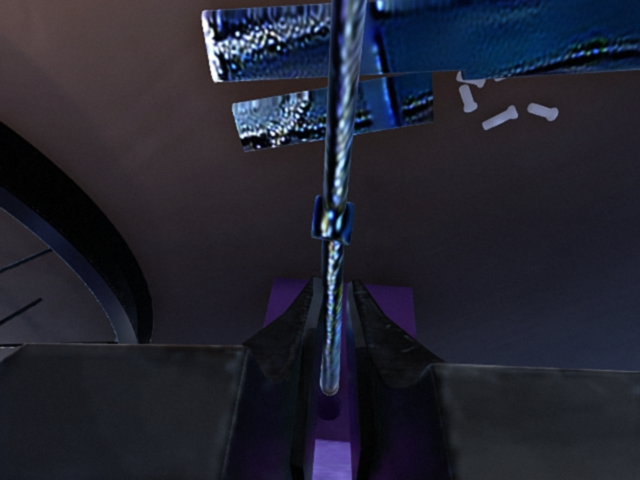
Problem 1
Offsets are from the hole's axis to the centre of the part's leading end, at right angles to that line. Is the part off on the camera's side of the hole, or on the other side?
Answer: the other side

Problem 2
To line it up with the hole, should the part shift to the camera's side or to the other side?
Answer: the camera's side
